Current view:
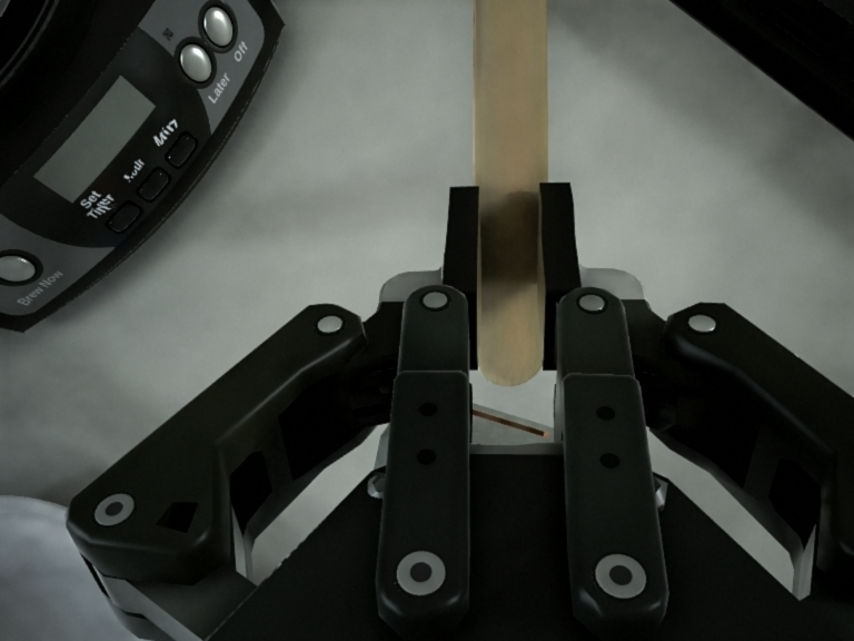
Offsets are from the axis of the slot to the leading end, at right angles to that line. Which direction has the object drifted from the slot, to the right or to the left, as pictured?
It has drifted to the left.

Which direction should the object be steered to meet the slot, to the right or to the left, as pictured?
It should be steered to the right.

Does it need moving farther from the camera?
No.

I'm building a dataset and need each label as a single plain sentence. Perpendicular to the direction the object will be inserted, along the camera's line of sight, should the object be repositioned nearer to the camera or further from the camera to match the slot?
It should be repositioned nearer to the camera.

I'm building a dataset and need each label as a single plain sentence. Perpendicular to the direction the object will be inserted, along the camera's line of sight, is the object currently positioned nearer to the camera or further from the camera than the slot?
It is positioned further from the camera.

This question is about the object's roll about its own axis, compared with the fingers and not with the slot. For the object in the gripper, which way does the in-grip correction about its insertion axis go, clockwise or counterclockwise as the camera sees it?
clockwise

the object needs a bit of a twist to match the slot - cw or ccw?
cw

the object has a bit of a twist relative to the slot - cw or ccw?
ccw

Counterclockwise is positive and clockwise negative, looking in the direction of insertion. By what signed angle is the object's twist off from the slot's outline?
+24°

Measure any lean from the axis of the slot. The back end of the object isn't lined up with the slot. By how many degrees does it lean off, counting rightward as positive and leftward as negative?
-13°

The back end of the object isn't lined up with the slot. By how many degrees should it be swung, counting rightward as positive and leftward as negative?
+13°

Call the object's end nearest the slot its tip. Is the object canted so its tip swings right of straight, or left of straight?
Right

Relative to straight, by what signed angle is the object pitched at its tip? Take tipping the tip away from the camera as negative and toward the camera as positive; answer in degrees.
-6°

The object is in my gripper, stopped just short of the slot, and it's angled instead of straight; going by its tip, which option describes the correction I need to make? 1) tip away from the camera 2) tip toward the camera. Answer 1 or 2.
2

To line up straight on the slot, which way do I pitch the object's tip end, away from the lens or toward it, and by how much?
Toward the lens, 6°
